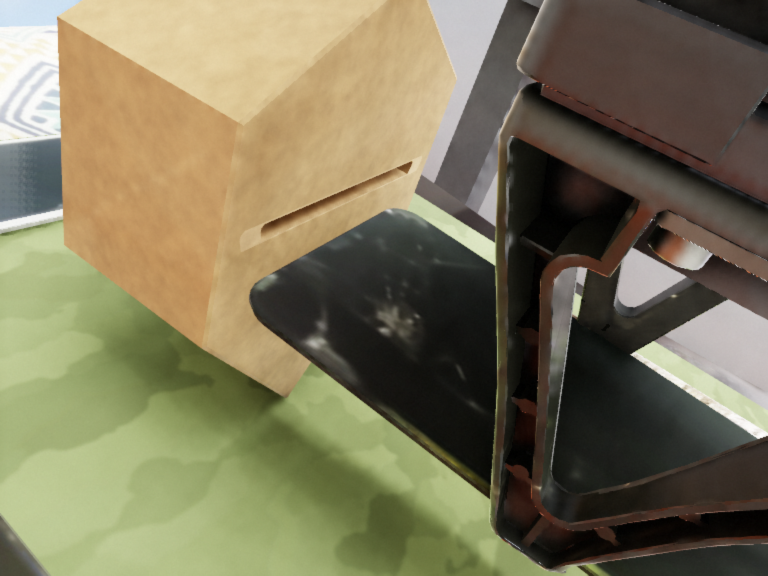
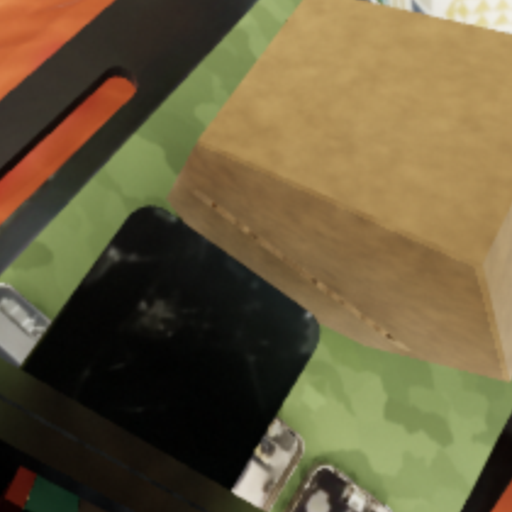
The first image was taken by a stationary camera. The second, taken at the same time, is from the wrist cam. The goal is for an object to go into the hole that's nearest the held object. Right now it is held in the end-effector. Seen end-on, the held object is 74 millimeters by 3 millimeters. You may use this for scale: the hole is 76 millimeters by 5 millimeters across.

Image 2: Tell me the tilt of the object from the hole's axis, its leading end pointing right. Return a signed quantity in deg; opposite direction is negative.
0.4
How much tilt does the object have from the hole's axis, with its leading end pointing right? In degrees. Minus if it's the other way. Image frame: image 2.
0.4
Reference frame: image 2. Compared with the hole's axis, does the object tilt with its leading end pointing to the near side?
yes
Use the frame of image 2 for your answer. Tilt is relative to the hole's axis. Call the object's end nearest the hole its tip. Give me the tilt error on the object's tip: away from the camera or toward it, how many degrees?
Toward the camera, 4.1°
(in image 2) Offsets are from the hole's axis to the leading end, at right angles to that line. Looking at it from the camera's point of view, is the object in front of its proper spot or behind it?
front
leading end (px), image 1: [331, 242]
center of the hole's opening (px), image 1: [349, 194]
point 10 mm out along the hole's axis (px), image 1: [377, 210]
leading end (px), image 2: [240, 262]
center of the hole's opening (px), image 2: [306, 275]
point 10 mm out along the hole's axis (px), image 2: [290, 301]
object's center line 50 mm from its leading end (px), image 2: [150, 400]
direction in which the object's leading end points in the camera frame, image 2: [0.55, -0.82, 0.14]
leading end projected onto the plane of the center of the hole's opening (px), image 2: [254, 241]
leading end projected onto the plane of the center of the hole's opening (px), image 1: [305, 226]
